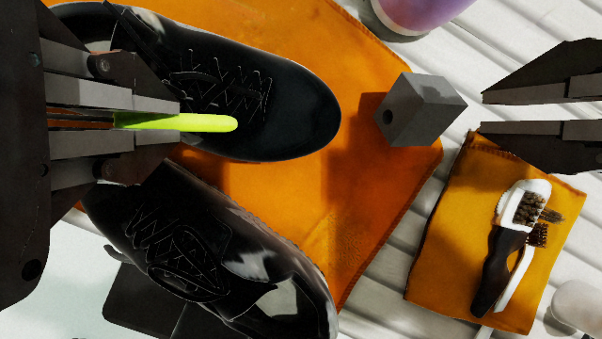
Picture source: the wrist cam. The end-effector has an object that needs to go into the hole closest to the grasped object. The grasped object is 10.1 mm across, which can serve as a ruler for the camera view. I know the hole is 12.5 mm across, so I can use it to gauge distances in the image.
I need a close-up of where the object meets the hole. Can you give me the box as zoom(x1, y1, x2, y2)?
zoom(140, 0, 460, 320)
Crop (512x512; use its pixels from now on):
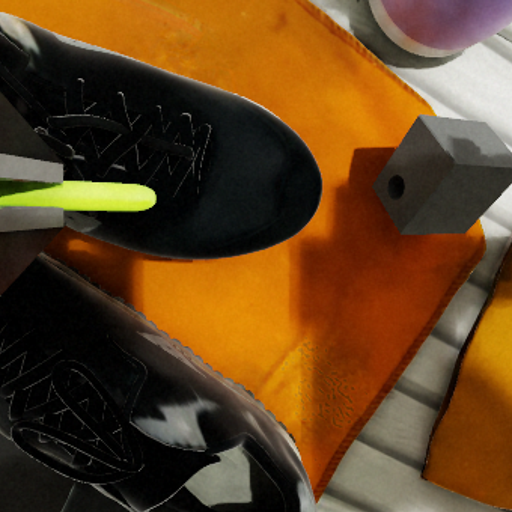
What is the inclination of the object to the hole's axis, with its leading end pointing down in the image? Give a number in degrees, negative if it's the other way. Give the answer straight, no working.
1
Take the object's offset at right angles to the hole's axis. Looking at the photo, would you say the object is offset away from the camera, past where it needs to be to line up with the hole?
No
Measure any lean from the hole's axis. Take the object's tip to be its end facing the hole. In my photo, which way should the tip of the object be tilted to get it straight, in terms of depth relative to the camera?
Toward the camera
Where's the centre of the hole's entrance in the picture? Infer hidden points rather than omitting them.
(395, 187)
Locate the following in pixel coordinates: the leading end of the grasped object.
(152, 198)
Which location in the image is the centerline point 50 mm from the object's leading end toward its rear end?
(9, 192)
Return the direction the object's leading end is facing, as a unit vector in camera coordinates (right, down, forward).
[0.77, -0.06, 0.64]
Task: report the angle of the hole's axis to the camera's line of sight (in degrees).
49°
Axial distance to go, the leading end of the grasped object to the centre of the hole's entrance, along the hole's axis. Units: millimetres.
124.3 mm
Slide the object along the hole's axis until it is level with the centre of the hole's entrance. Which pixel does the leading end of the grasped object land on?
(404, 203)
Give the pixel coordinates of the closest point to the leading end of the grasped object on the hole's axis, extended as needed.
(148, 178)
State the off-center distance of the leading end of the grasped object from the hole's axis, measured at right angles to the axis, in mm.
10.6 mm
